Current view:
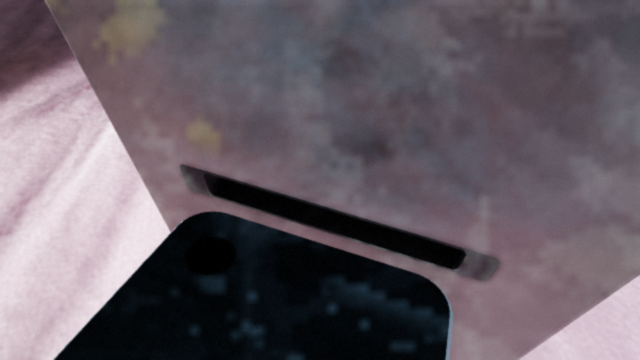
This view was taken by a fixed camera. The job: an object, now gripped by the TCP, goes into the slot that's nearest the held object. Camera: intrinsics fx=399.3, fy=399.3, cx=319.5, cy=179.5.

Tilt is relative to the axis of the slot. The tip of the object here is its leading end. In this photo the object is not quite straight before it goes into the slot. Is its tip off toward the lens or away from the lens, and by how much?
Away from the lens, 14°

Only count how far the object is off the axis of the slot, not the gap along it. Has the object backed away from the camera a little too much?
Yes

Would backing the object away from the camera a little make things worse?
Yes
